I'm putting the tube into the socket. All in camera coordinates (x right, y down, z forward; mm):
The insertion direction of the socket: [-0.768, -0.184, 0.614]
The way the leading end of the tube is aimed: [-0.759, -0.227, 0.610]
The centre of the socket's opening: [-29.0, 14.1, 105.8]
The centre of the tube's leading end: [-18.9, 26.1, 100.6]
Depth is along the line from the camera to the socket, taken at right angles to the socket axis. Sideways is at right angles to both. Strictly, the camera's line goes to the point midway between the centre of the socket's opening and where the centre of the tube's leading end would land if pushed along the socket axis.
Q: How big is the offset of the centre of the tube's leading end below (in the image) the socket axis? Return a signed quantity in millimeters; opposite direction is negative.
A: 7.6
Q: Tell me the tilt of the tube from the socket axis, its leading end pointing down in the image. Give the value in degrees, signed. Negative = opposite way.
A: -2
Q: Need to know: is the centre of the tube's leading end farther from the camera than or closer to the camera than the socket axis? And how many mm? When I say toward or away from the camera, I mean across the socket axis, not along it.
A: Farther, 6.5 mm
